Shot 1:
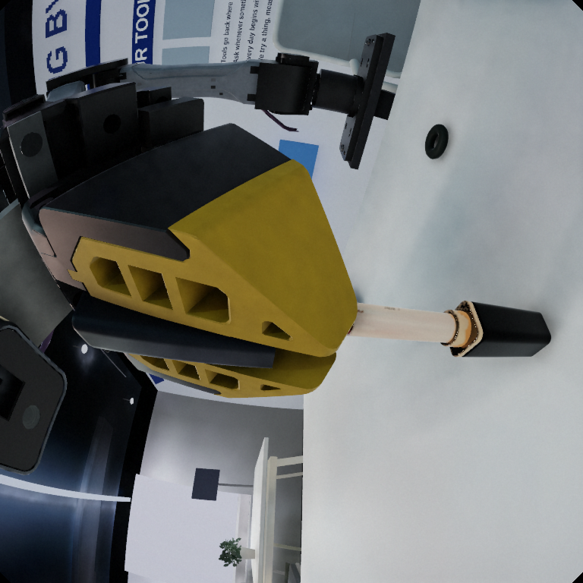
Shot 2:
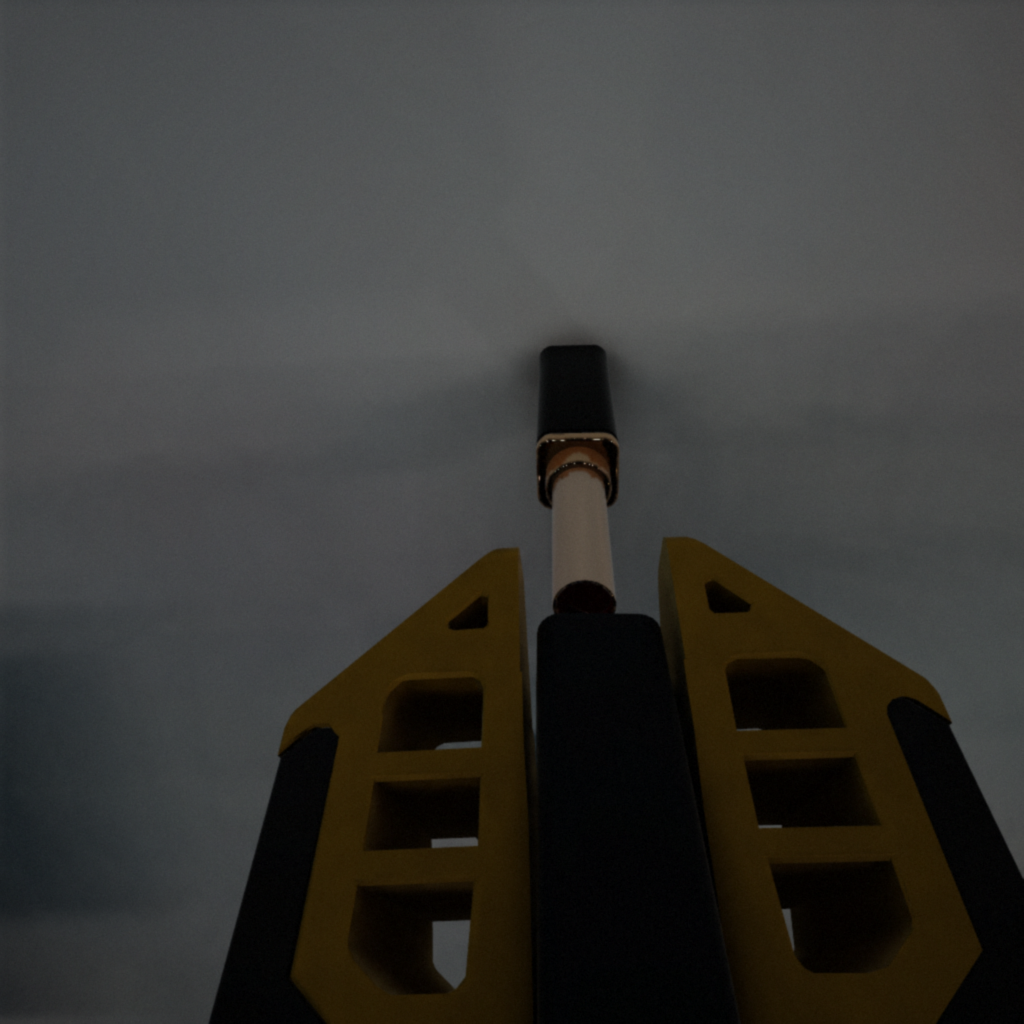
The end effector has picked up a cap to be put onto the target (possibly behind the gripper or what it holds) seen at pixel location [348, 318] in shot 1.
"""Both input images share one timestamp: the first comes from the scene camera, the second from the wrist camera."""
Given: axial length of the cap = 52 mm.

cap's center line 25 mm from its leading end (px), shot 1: (176, 325)
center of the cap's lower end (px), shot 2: (597, 663)
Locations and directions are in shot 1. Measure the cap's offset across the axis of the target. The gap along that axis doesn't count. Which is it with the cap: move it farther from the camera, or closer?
Move it farther from the camera, 2.5 mm.
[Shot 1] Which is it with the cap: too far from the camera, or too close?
Too close to the camera, 2.5 mm.
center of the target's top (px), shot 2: (584, 606)
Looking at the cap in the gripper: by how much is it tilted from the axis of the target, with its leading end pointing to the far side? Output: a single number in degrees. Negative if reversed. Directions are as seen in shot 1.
0
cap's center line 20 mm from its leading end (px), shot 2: (609, 786)
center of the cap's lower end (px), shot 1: (274, 333)
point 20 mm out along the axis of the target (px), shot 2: (589, 704)
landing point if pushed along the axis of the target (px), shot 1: (349, 340)
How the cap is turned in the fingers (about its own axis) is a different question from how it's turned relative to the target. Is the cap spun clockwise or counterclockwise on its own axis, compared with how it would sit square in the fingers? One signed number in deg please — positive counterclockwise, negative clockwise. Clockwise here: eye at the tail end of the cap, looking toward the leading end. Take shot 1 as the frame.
-4
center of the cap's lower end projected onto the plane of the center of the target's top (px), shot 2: (591, 570)
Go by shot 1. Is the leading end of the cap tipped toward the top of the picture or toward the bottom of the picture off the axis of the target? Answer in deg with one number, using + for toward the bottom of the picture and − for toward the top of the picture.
-3
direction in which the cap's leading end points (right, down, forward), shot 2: [0.02, -0.49, 0.87]
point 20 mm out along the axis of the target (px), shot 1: (274, 310)
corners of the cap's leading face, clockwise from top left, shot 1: (277, 291), (276, 347), (271, 371), (273, 322)
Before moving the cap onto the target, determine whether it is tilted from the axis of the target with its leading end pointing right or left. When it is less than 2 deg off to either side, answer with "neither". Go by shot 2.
neither
